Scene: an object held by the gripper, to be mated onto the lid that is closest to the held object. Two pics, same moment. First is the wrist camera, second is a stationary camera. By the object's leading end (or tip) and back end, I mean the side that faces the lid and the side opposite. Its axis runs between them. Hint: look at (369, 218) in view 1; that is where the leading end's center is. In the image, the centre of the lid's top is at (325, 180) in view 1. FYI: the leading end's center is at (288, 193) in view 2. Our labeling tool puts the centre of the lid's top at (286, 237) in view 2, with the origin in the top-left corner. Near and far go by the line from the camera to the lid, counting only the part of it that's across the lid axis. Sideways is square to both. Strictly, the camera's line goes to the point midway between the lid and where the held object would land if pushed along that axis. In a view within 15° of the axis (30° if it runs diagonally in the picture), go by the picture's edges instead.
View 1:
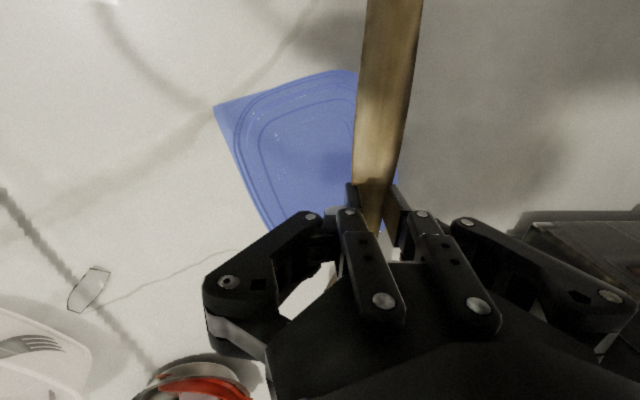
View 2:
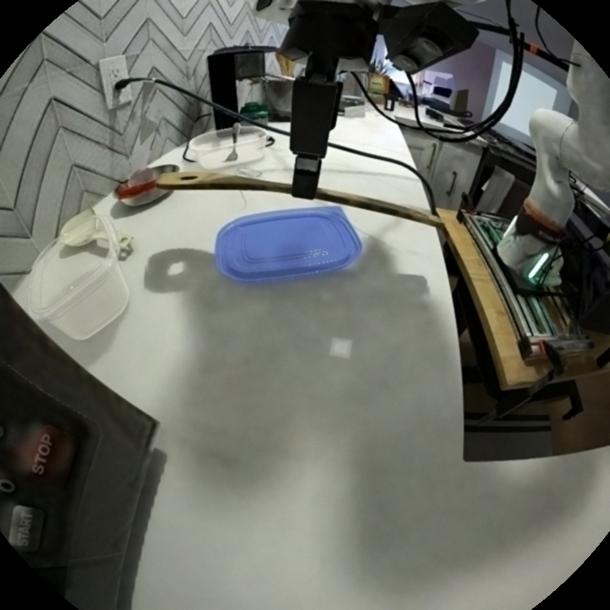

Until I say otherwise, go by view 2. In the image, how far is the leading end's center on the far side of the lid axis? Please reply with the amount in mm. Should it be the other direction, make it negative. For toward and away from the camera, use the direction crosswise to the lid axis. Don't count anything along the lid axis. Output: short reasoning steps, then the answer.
View 2: leading end at (288, 193), lid at (286, 237)
View 1: leading end at (369, 218), lid at (325, 180)
Let g be the gap along the axis, d the offset away from view 2's camera, and s the offset to the right in view 2
s ≈ 2.8 mm
In view 2 it looks 41.1 mm out along the axis: 0.81 g + 0.59 d = 41.1
In view 1 it looks 15.8 mm across the axis (right is positive): -0.96 d + 0.26 s = 15.8
Solving: g = 62.2 mm, d = -15.7 mm
Answer: -15.7
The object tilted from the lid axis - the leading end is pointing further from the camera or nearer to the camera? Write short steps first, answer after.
If it were straight, the object would be seen about 63° from end-on
It's seen about 75° from end-on
Its back end leans 75 - 63 = 12° further from the camera, so its leading end points nearer to the camera
Answer: Nearer
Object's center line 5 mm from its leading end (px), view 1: (371, 222)
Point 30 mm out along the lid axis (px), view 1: (334, 200)
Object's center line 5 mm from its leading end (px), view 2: (288, 188)
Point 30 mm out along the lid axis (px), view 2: (285, 214)
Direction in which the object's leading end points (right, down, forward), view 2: [-0.14, 0.77, 0.62]
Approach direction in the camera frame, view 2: [-0.01, 0.63, 0.78]
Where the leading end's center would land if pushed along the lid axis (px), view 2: (289, 245)
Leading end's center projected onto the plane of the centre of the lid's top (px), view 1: (343, 174)
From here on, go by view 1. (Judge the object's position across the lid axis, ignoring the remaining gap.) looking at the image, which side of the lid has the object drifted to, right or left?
right
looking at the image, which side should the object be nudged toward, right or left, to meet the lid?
left
